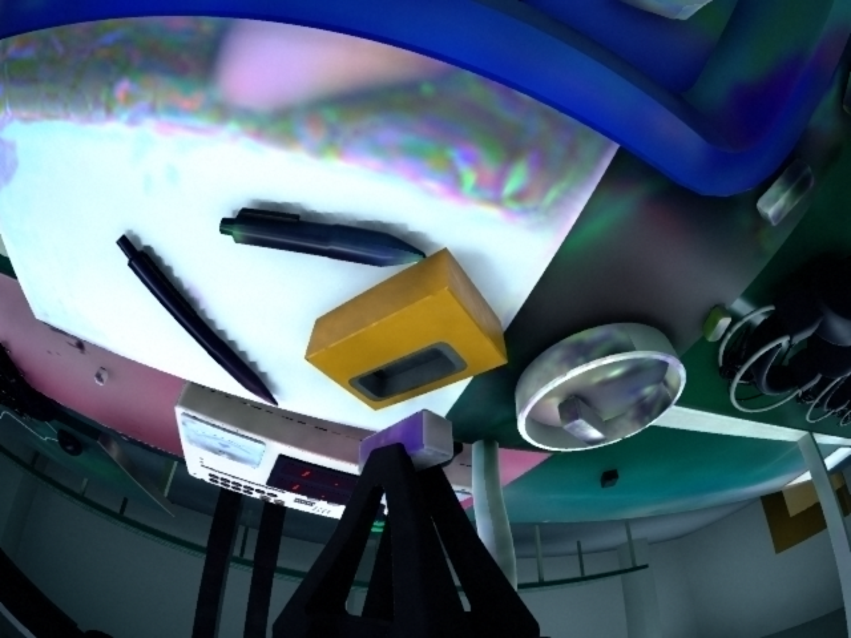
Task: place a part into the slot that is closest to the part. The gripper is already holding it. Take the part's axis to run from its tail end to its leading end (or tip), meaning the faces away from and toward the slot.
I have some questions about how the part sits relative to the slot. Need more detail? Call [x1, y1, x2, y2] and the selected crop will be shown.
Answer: [330, 300, 500, 470]
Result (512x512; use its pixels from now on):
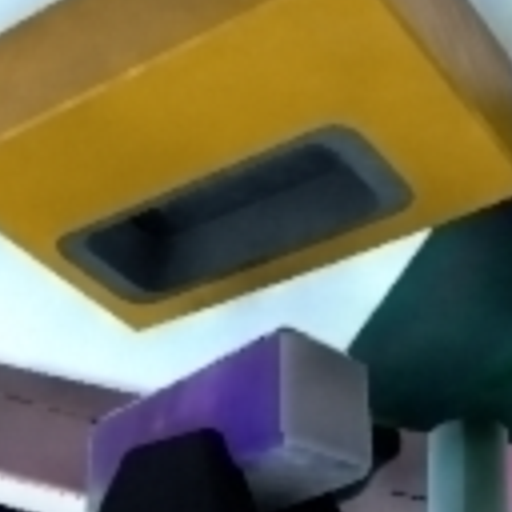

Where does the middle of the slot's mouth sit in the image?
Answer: [227, 225]

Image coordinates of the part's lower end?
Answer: [220, 388]

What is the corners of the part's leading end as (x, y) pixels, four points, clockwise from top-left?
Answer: [87, 416], [285, 314], [369, 353], [169, 446]

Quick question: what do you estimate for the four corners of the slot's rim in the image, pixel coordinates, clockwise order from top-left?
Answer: [75, 240], [322, 137], [390, 207], [150, 296]

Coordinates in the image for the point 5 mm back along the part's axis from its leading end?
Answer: [220, 424]

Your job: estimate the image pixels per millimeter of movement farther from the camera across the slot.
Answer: 4.6

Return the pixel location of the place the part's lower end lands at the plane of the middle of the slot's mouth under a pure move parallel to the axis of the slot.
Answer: [228, 263]

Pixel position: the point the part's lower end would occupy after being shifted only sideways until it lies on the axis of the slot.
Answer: [219, 354]

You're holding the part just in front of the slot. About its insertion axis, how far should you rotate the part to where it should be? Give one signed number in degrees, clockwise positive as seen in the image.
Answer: +11°

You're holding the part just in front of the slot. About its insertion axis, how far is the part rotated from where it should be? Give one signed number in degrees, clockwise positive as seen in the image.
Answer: -11°

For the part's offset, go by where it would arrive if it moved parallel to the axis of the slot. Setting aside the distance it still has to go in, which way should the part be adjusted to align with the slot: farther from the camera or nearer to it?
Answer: Nearer

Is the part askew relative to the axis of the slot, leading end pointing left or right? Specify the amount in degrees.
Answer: Left, 3°

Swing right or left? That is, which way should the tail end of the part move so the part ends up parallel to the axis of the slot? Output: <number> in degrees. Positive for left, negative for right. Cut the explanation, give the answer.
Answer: 3

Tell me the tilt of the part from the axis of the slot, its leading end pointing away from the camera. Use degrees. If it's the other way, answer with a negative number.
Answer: -1

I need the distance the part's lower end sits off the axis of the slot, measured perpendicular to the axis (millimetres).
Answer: 8.7 mm

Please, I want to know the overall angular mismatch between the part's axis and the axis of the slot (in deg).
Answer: 3°
